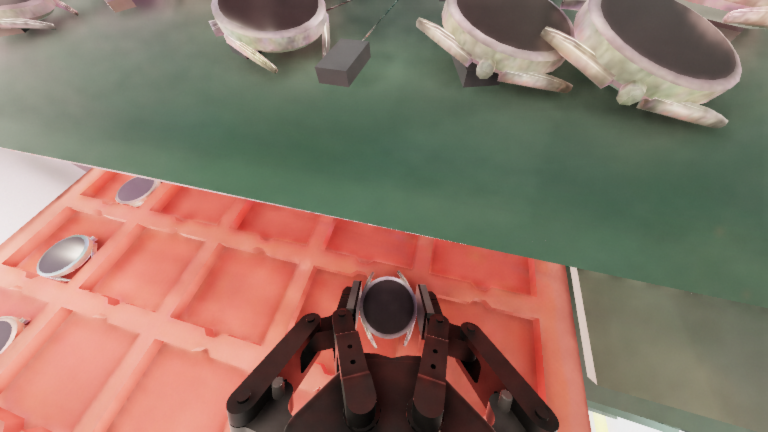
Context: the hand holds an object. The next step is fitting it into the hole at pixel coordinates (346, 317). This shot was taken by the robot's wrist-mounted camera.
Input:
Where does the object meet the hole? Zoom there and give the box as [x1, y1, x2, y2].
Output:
[220, 122, 530, 432]
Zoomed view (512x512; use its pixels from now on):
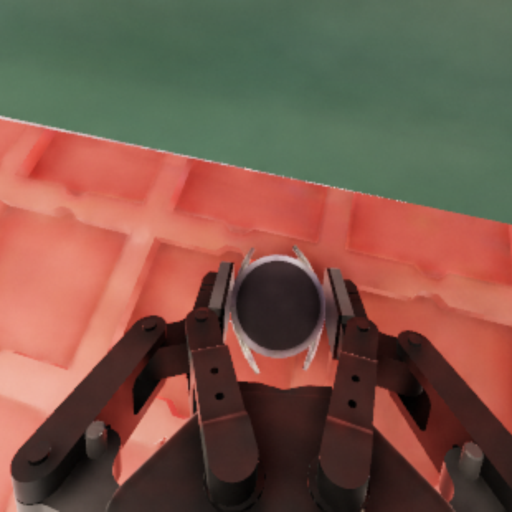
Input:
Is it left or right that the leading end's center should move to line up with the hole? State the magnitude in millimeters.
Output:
left, 34.4 mm
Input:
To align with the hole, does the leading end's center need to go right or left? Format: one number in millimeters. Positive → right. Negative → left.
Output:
-34.4
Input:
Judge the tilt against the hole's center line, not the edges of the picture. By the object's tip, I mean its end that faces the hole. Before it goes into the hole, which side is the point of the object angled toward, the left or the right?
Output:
It's angled toward the left.
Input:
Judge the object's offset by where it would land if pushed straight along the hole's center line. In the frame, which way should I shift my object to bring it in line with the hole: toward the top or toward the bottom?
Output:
bottom
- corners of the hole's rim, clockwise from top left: [158, 228], [313, 265], [278, 449], [90, 388]
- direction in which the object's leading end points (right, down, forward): [-0.05, 0.45, 0.89]
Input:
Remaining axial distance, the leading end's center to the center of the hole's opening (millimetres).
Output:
Unclear from nearly end-on: probably 0 to 11 mm. A side view would help.
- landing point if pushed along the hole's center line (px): [277, 307]
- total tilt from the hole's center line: 6.9°
